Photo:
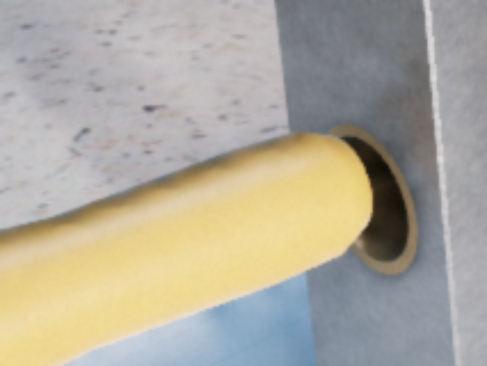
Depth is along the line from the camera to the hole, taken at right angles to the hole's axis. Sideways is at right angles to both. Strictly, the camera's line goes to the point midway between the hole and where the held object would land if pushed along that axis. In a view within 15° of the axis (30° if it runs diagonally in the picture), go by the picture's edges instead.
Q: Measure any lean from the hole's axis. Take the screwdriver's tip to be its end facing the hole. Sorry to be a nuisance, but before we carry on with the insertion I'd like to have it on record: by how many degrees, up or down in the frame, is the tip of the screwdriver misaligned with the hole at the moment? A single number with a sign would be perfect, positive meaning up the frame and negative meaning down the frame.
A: -2°

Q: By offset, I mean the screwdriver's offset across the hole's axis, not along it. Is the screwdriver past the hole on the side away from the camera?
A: No

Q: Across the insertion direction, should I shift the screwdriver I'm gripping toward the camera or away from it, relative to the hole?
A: I should shift it away from the camera.

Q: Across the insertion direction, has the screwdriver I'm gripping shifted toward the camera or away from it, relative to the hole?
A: It has shifted toward the camera.

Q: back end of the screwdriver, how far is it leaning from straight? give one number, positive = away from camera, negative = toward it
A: -3°

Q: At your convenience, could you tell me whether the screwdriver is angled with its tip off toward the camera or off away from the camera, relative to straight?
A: Away

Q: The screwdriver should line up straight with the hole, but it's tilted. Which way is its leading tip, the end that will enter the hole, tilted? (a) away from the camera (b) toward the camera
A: a

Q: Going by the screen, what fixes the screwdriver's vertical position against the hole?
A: Bring it lower
